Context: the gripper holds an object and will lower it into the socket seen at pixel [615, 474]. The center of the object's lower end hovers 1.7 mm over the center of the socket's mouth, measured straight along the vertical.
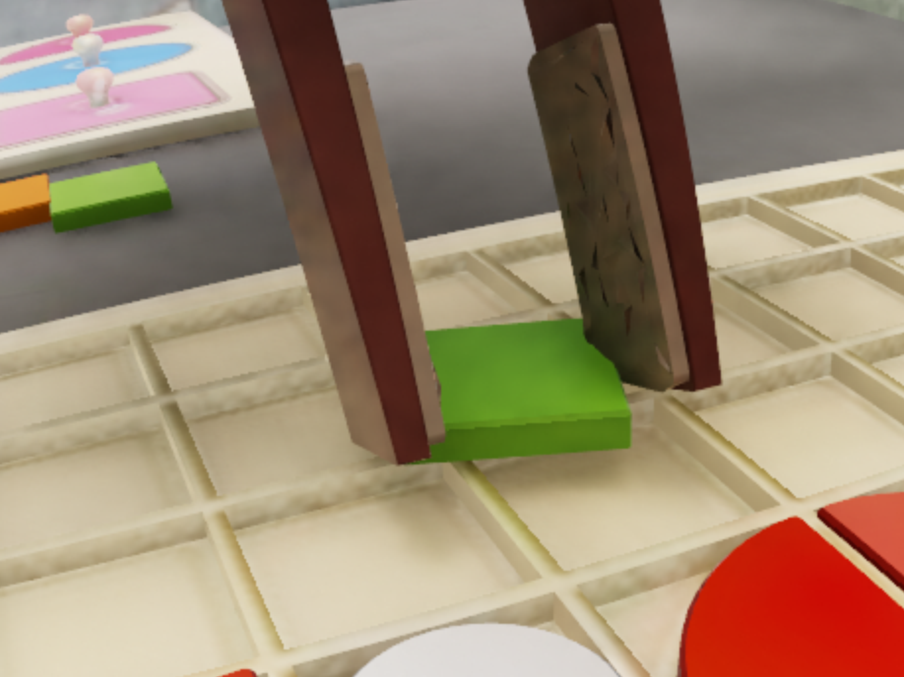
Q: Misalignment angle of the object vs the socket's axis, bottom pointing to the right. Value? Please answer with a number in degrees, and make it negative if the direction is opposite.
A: +1.4

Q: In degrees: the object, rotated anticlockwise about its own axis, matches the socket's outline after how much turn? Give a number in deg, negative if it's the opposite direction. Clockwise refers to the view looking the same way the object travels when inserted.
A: +21.3

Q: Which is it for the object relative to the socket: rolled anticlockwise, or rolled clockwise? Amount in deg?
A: Clockwise, 21.3 degrees

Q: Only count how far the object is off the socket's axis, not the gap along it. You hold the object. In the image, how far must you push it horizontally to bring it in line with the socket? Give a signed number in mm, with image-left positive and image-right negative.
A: -12.2 mm

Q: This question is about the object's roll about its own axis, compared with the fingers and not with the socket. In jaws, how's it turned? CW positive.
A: +18.5°

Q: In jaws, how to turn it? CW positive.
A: -18.5°

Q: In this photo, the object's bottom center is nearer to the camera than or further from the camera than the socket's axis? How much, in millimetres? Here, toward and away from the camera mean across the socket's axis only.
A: Further, 13.8 mm

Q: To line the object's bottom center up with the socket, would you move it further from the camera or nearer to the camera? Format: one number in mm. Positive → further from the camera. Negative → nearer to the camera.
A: -13.8
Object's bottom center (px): (508,402)
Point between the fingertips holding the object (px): (528,406)
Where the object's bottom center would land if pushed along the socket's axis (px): (509,414)
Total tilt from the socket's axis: 1.5 degrees
